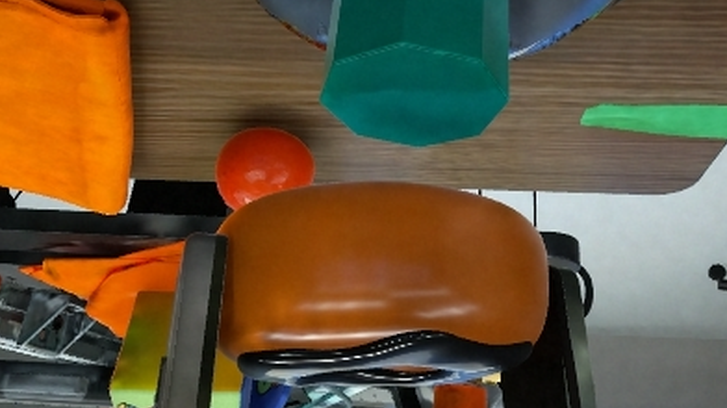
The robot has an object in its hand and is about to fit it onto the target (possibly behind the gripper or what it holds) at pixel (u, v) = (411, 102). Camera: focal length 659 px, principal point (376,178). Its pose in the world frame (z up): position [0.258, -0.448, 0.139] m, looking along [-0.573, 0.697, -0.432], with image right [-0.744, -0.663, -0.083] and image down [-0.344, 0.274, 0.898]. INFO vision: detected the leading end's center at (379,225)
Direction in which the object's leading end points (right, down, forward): [0.02, -0.93, 0.37]
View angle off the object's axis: 72°
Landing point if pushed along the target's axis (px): (390,100)
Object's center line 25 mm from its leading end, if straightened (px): (367,358)

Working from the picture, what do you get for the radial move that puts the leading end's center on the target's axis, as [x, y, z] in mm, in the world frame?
[-3.7, -2.6, 0.0]

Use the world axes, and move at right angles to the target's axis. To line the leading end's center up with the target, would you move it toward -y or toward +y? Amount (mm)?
-y, 2.6 mm

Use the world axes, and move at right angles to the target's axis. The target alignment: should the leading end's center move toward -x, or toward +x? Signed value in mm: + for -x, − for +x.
3.7

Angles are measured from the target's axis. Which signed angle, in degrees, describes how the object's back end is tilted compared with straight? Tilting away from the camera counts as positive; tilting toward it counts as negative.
+4°

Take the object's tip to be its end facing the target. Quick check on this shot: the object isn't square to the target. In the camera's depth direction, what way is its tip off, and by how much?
Toward the camera, 4°

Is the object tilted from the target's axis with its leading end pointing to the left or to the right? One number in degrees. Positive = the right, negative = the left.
-4

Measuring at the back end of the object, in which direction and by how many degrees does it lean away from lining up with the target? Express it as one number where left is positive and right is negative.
-4°

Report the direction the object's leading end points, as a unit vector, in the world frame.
[0.09, -0.01, -1.00]
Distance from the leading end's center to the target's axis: 4.5 mm
